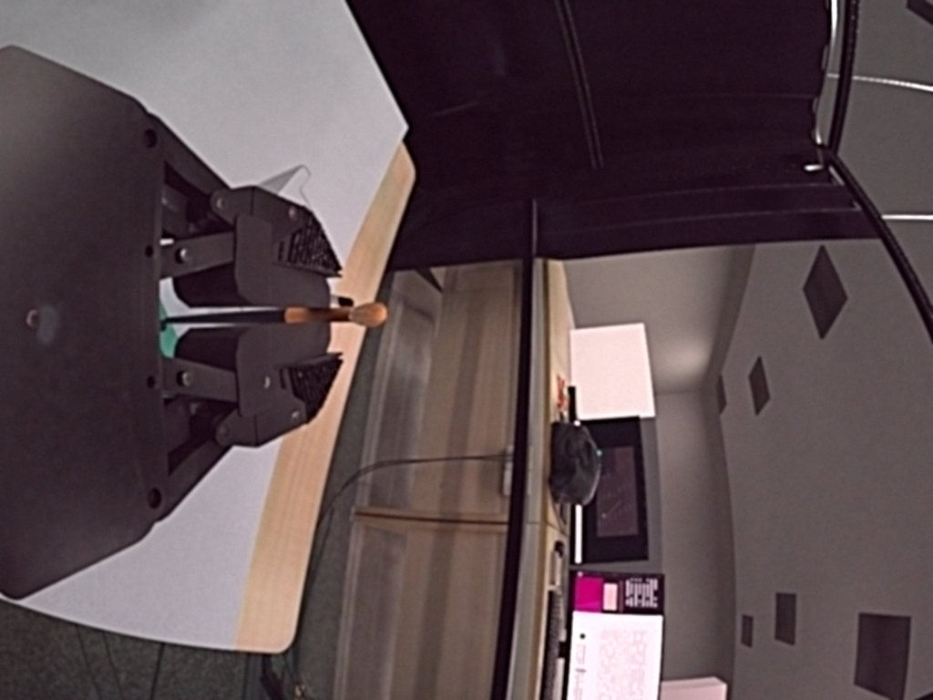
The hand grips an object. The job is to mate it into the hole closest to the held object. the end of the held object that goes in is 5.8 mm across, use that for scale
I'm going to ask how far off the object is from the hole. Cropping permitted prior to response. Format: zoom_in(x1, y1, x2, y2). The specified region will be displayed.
zoom_in(130, 260, 230, 360)
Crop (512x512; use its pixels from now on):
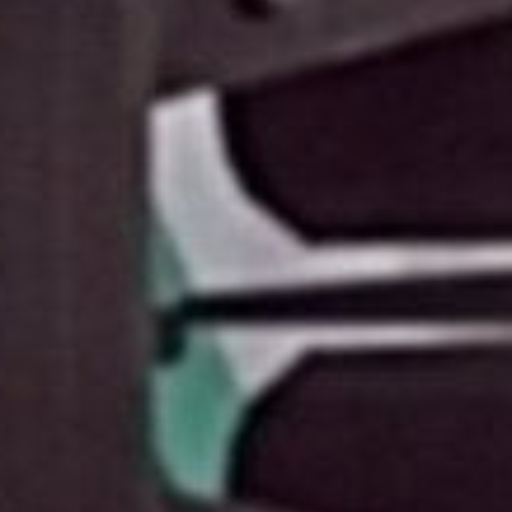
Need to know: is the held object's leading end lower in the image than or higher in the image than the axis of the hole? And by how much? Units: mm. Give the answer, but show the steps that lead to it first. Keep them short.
Leading end at (180, 310), hole at (164, 336)
Gap along the axis ≈ 5.0 mm
Pushed straight in, it lands at (161, 315)
Its miss has a component of 21.0 px toward the top of the picture
Scale that way ≈ 8.09 px/mm
Offset = 21.0 / 8.09 = 2.6 mm
Final answer: Higher, 2.6 mm
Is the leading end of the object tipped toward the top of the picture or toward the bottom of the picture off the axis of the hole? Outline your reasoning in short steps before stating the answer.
Leading end at (180, 310)
50 mm back along its center line: (422, 300)
If it were straight, that would be at (413, 249)
The difference has a component of 51.7 px toward the bottom of the picture
At about 9.31 px/mm, that's 51.7 / 9.31 = 5.6 mm
Its tail end leans asin(5.6 / 50) = 6° that way, so its leading end points toward the top of the picture
Final answer: Up
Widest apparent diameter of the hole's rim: 66 px
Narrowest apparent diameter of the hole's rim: 52 px
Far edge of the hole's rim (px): (189, 329)
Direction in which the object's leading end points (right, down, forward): [-0.95, -0.02, 0.30]
